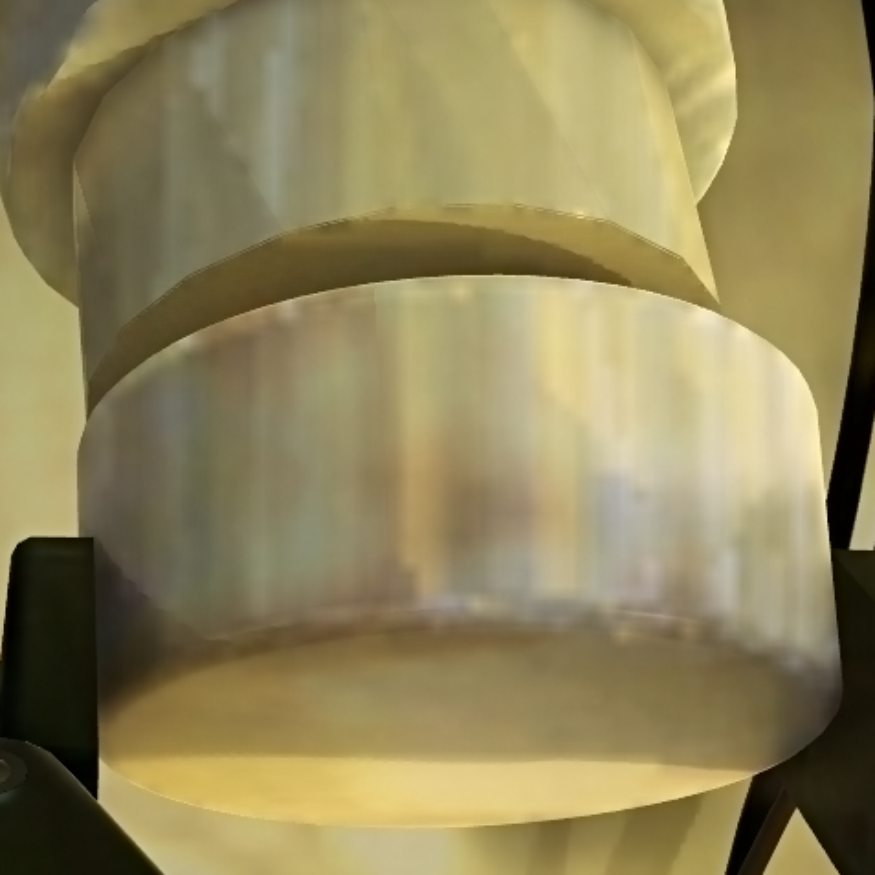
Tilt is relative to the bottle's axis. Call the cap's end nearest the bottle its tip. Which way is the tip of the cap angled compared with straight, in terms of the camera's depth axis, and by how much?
Toward the camera, 5°
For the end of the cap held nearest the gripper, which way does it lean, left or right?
left
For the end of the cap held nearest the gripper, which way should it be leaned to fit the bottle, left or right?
right
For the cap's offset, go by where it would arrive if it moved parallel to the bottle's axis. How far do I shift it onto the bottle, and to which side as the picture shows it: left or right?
2.5 mm to the left
